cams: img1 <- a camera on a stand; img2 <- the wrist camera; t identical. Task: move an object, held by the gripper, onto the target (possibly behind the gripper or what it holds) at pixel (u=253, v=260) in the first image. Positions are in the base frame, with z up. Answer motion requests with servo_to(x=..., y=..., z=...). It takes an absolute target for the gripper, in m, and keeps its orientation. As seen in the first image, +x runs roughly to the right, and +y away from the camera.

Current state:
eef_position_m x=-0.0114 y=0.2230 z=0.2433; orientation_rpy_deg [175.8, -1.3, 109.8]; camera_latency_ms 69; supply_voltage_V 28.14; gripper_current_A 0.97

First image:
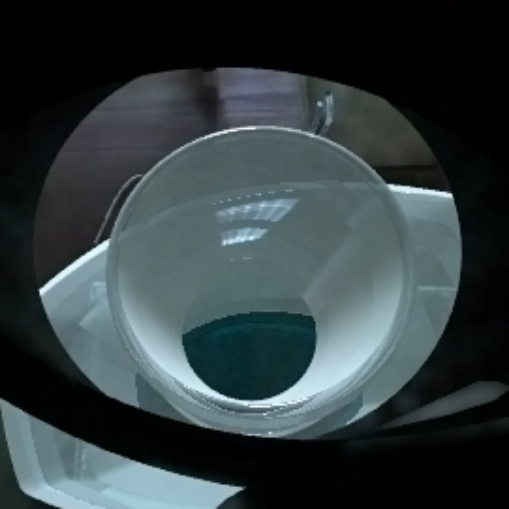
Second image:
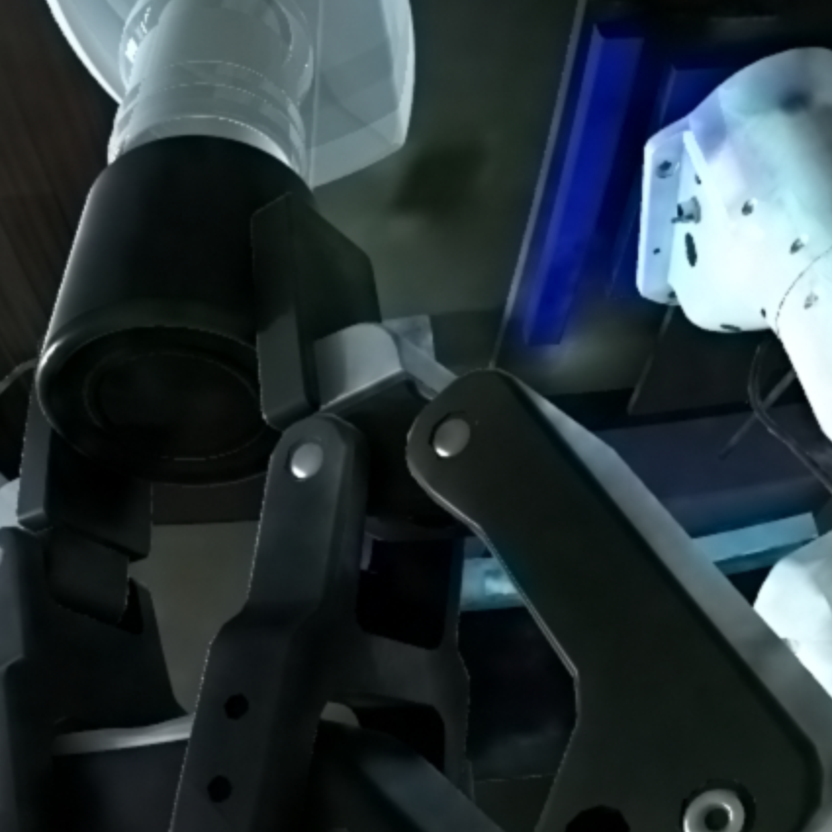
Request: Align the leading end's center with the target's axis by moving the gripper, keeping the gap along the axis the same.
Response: servo_to(x=-0.0098, y=0.2227, z=0.2433)
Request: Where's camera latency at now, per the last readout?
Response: 69 ms
